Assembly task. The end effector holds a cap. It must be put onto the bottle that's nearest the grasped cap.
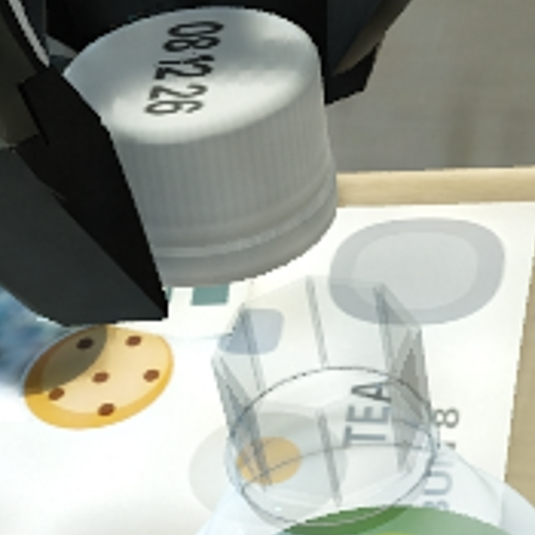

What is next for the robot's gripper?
Swing the cap's back end 4° to the left and 5° nearer to the camera, pivoting on its lower end. Shift the cap 9.5 mm to the right and 6.9 mm nearer to the camera. Then push it straight on.
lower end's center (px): (208, 218)
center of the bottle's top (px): (313, 342)
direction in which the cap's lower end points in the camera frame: [0.16, 0.74, 0.66]
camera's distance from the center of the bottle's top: 21.1 cm
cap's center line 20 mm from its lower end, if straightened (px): (176, 80)
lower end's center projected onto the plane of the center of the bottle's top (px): (233, 324)
